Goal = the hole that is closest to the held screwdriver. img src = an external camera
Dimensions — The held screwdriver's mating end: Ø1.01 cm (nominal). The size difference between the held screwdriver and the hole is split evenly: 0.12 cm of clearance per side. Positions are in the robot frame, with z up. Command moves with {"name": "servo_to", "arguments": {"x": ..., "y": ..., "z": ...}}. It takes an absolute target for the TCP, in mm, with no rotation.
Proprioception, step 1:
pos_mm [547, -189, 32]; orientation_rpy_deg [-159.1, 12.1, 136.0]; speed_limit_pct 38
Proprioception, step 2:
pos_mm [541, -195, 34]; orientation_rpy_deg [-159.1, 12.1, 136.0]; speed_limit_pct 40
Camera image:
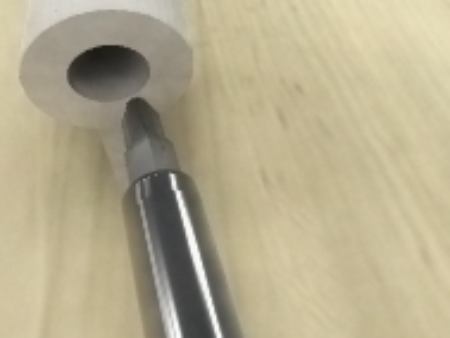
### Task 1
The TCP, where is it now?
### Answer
[541, -195, 34]
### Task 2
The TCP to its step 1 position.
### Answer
{"name": "servo_to", "arguments": {"x": 547, "y": -189, "z": 32}}
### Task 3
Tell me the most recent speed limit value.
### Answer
40%
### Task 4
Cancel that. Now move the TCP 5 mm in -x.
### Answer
{"name": "servo_to", "arguments": {"x": 536, "y": -195, "z": 34}}
